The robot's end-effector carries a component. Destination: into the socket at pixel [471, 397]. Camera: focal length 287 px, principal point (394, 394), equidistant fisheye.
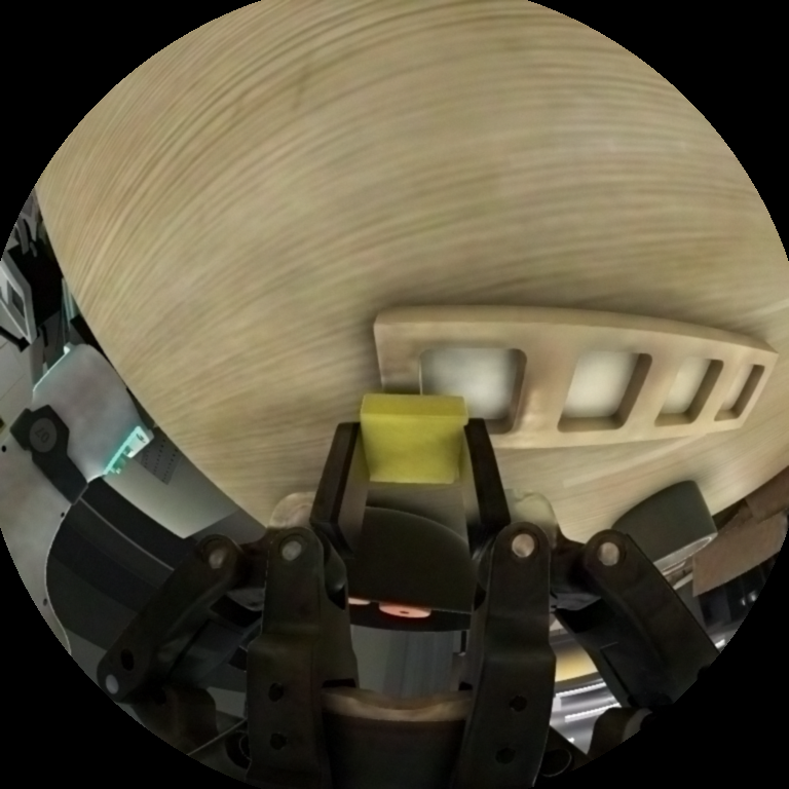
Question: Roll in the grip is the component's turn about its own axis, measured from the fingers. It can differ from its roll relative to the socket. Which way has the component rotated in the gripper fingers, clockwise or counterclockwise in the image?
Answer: Clockwise
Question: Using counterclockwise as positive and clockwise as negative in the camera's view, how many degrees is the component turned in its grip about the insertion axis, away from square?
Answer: -6°
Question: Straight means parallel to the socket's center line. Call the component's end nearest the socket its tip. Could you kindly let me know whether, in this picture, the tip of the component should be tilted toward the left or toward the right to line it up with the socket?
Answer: The tip should be tilted toward the right.
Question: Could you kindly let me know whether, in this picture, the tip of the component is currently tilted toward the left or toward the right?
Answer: The tip is tilted toward the left.
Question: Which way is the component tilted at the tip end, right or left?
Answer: Left
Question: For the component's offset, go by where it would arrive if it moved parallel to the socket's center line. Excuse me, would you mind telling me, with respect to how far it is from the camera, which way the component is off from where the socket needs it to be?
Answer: Too far from the camera
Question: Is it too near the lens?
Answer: No
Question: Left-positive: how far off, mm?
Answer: 19.5 mm
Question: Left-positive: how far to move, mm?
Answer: -19.5 mm
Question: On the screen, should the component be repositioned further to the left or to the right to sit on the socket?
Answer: It should be repositioned further to the right.
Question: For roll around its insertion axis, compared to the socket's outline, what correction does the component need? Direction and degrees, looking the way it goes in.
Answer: Counterclockwise 5°
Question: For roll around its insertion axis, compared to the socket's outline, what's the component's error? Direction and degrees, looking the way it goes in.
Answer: Clockwise 5°
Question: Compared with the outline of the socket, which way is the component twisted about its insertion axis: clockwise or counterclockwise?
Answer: It's twisted clockwise.
